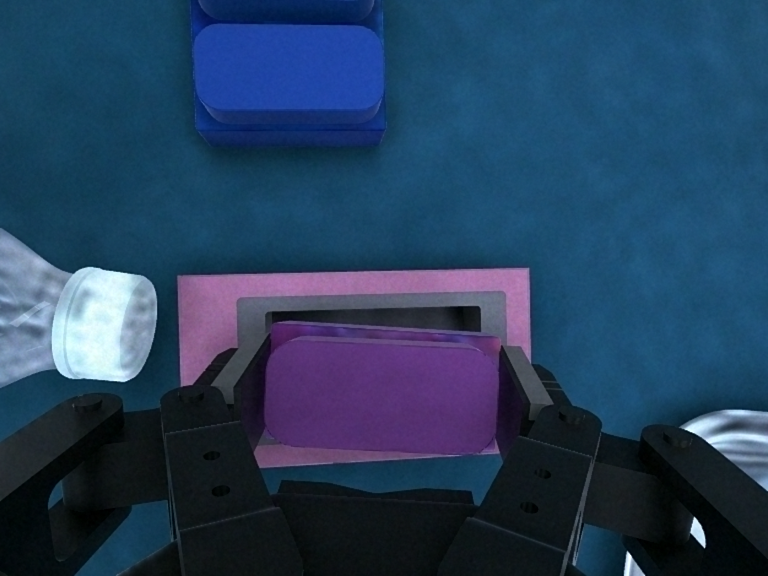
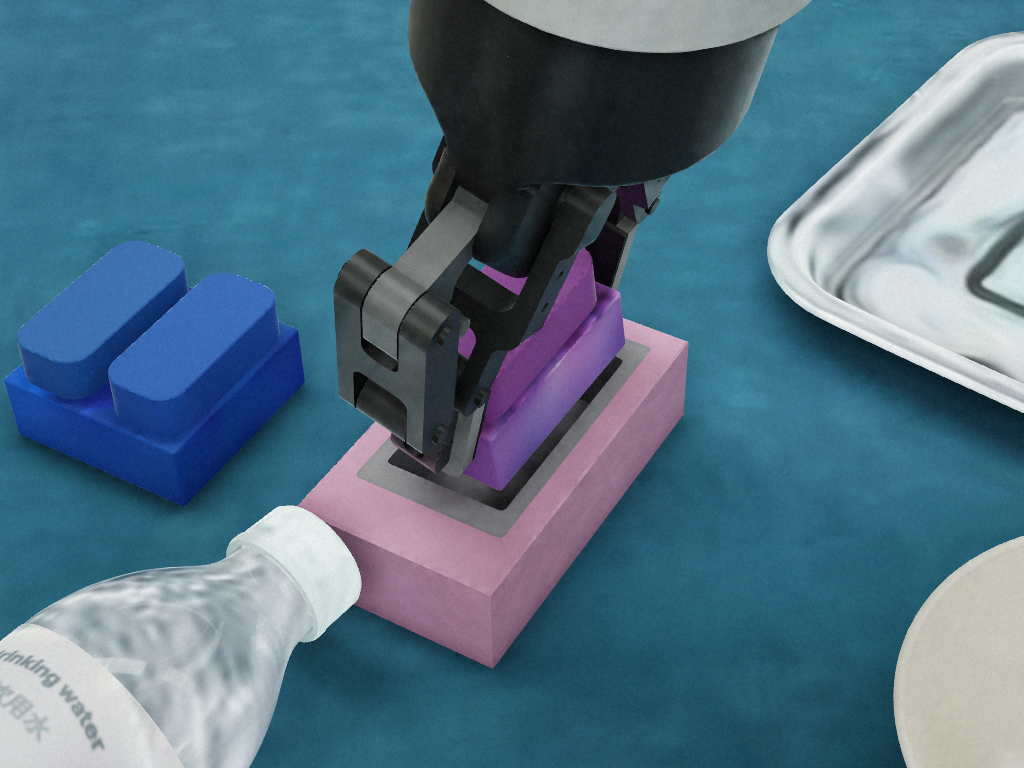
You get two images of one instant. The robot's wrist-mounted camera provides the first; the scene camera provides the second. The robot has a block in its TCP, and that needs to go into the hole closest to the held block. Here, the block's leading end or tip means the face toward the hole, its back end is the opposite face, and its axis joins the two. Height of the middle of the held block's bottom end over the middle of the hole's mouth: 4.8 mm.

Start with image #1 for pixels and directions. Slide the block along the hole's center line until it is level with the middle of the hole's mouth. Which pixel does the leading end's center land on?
x=382, y=374

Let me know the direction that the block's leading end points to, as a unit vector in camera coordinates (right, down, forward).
[0.00, 0.02, 1.00]

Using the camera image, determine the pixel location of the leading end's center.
x=384, y=376

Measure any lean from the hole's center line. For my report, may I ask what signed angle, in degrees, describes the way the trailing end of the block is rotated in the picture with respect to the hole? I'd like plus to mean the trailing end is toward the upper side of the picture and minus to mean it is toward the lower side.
+2.4°

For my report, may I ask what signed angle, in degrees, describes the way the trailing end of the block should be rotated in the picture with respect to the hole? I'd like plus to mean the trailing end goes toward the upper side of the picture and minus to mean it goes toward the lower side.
-2.4°

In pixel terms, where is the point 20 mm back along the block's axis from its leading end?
x=384, y=387

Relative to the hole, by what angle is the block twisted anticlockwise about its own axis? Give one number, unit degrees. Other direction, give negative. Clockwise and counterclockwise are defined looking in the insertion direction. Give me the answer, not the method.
-4.9

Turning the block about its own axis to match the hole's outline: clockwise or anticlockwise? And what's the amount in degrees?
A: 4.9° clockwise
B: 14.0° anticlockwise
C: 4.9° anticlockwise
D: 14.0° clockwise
C

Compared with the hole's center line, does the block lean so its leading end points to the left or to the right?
right

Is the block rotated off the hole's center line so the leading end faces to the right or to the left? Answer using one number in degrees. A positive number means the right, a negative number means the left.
6.6

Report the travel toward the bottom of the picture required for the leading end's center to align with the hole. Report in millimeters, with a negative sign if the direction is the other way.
-2.4

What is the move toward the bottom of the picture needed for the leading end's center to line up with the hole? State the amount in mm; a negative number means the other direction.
-2.4

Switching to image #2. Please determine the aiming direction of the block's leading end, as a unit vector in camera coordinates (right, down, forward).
[0.11, 0.68, 0.73]

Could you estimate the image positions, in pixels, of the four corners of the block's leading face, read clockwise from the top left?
x=537, y=307, x=628, y=344, x=500, y=493, x=408, y=449

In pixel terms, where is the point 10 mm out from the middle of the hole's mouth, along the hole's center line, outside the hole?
x=508, y=383

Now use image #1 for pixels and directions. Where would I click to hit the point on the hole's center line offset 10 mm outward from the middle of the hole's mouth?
x=379, y=372

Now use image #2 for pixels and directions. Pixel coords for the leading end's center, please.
x=520, y=396

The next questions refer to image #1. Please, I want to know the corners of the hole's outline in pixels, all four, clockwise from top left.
x=264, y=311, x=480, y=305, x=482, y=418, x=268, y=430

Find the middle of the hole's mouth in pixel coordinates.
x=376, y=366

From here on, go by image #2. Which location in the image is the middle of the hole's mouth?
x=509, y=410

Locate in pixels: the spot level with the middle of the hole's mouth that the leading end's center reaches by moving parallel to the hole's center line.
x=520, y=408

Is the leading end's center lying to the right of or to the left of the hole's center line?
right

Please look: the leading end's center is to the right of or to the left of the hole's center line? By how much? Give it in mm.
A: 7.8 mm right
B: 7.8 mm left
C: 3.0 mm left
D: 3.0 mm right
D

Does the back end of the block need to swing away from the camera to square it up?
Yes

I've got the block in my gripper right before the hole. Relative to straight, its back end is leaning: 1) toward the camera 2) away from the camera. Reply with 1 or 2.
1

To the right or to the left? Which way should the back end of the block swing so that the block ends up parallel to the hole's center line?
right

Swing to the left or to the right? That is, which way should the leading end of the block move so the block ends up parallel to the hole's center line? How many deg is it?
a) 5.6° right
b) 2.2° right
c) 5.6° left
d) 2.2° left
c
